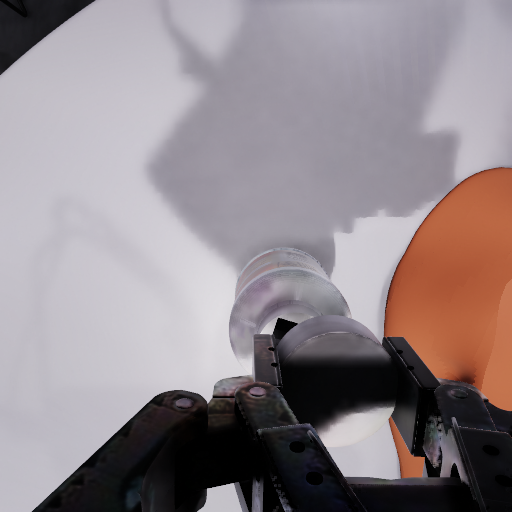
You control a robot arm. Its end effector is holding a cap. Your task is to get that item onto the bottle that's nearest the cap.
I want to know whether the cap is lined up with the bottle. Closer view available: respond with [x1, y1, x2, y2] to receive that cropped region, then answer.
[210, 230, 440, 460]
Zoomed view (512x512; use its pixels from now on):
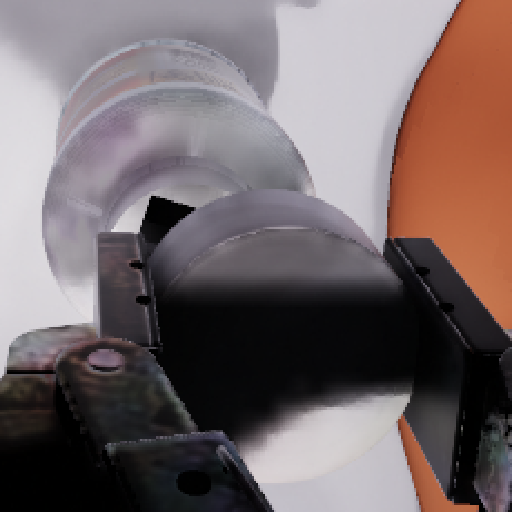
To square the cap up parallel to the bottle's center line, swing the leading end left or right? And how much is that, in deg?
Right, 2°
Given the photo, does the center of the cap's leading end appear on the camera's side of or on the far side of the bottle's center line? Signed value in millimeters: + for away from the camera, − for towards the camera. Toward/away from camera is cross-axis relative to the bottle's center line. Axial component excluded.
-1.3
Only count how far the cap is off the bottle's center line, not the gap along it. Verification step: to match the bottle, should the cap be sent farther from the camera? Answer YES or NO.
YES
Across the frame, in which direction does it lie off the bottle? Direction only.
right
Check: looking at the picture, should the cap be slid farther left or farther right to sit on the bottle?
Farther left
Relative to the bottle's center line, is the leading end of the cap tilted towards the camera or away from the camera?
Towards
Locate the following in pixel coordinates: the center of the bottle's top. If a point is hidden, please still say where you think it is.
(189, 266)
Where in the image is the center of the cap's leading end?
(262, 311)
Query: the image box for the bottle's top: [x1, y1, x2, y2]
[103, 184, 274, 347]
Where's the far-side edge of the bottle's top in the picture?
(211, 345)
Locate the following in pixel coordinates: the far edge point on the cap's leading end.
(293, 422)
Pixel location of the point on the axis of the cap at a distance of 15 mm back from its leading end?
(283, 359)
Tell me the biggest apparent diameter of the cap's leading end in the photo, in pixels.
257 px
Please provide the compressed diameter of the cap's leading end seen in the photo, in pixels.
234 px
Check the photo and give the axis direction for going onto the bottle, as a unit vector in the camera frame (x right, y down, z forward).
[0.00, -0.16, 0.99]
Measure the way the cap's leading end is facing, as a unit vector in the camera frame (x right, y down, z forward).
[-0.04, -0.22, 0.98]
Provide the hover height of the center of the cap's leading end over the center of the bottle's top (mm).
29.6 mm
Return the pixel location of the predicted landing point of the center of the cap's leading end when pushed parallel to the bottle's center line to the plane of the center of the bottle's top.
(239, 246)
